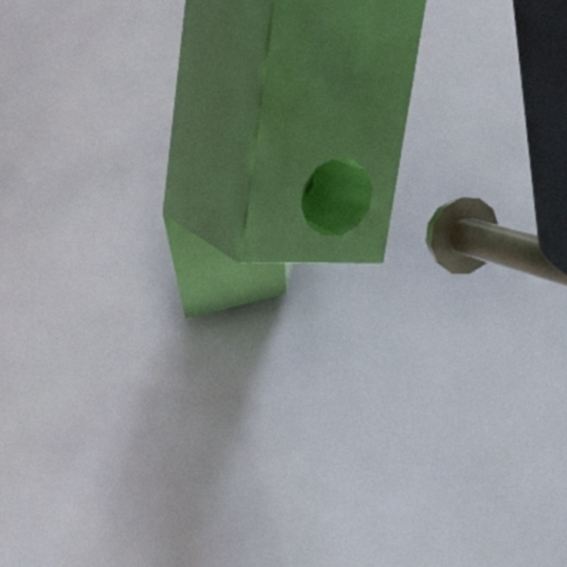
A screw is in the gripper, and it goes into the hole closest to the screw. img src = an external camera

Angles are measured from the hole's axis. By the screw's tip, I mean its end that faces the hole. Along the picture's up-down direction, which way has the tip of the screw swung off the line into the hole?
Downward
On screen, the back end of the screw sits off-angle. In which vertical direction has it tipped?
Up
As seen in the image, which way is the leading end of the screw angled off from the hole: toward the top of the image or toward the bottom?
bottom
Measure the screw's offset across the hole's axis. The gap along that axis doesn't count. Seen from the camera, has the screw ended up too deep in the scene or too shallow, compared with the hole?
Too shallow
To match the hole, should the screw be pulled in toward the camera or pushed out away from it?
Pushed out
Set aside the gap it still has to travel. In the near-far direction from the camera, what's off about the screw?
It's too near the camera.
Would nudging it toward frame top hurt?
Yes
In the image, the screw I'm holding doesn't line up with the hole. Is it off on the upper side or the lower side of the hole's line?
upper
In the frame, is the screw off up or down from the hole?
up
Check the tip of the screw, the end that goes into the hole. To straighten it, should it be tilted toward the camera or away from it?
Toward the camera
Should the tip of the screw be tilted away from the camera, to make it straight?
No
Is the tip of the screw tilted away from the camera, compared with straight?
Yes
